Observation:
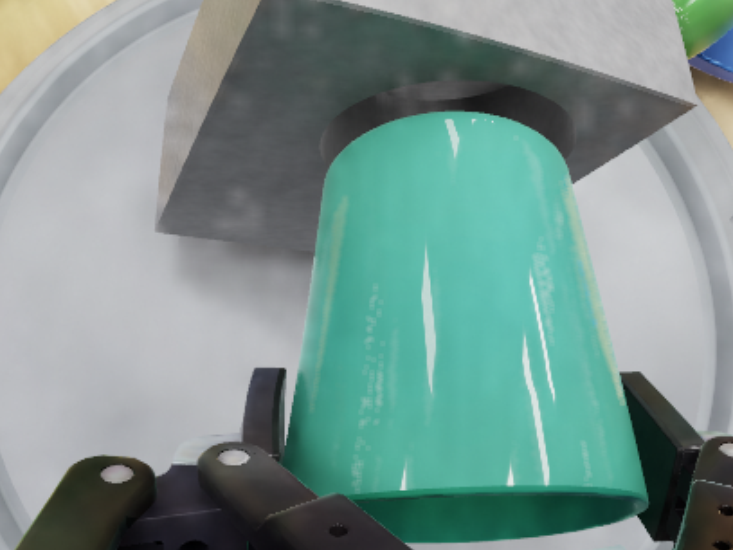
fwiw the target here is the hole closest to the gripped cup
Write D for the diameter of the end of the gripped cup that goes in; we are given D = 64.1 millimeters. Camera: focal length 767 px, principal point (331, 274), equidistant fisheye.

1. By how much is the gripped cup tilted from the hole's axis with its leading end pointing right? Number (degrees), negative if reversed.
0.4

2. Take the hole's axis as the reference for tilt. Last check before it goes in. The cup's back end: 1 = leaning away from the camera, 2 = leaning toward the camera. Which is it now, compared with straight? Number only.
2

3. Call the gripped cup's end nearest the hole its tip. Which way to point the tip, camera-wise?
Toward the camera.

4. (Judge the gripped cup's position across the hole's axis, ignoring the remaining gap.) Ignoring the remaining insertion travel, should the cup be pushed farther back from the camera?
Yes.

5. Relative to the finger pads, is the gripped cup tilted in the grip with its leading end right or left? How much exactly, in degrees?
right, 1.3°

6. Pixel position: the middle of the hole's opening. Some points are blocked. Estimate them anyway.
(448, 148)

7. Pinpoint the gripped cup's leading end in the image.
(448, 175)

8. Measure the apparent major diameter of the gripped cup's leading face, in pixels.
227 px

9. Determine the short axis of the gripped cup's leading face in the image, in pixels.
123 px

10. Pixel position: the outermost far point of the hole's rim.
(451, 198)

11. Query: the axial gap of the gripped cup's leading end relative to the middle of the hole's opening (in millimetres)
11 mm

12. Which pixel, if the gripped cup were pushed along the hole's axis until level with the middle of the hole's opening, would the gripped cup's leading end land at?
(445, 135)

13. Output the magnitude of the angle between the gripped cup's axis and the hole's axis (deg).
7.6°
